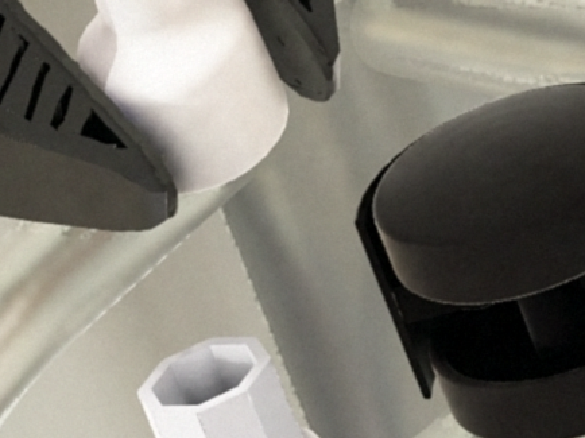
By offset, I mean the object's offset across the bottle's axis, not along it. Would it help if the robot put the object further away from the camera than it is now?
No

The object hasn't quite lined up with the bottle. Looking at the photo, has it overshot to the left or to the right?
It has overshot to the right.

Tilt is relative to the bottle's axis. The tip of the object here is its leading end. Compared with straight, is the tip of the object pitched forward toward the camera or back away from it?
The tip is pitched back away from the camera.
